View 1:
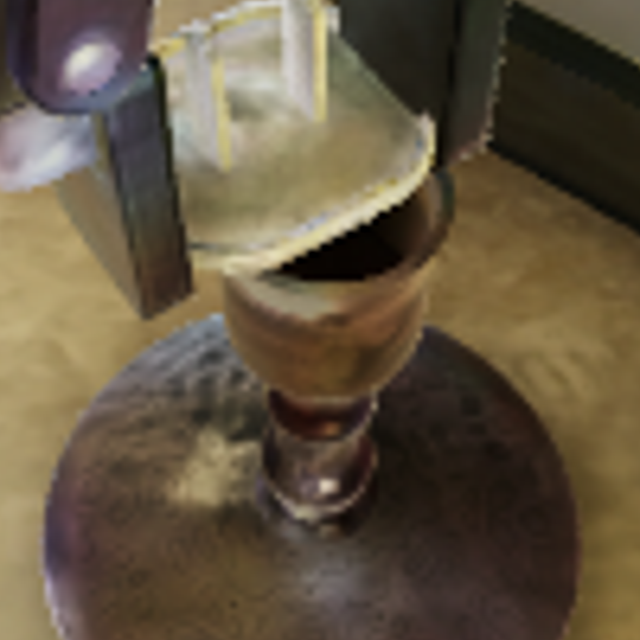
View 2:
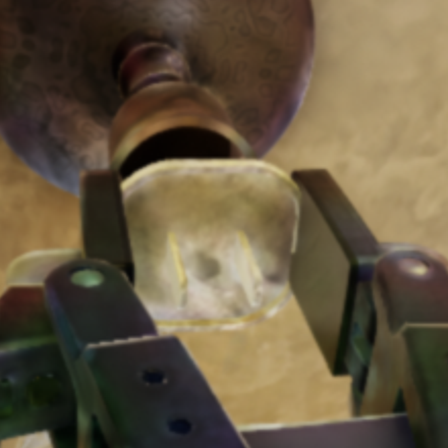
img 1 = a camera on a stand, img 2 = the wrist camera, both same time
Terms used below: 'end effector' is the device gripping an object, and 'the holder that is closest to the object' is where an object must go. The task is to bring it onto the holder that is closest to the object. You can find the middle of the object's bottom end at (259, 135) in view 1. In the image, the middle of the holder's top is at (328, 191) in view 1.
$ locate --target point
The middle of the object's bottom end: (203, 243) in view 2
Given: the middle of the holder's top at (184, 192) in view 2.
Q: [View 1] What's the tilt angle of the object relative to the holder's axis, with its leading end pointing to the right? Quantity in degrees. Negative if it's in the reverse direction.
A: 1.1
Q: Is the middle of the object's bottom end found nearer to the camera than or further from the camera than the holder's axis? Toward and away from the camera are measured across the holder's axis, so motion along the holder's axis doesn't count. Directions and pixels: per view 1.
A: Further
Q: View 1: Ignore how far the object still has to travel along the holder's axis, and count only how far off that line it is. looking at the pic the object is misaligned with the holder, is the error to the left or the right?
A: to the left
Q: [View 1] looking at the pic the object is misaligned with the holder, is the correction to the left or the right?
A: to the right
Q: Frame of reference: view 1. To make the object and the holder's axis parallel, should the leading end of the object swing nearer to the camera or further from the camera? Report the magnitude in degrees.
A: 0.8° nearer
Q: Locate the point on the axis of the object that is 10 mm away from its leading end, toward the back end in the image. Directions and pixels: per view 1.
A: (256, 74)
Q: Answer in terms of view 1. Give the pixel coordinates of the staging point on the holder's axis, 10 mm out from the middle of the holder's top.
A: (330, 132)
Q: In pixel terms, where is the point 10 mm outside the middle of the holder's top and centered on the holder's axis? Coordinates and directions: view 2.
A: (190, 216)
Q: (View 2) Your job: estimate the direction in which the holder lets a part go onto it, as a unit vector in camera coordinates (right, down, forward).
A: [-0.02, -0.32, 0.95]
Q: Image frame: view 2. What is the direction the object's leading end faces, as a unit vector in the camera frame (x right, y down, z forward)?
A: [-0.04, -0.32, 0.95]
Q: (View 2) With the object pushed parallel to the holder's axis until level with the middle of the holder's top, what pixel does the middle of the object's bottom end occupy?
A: (201, 234)
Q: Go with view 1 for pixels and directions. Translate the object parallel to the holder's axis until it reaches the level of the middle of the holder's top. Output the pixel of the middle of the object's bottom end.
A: (260, 156)
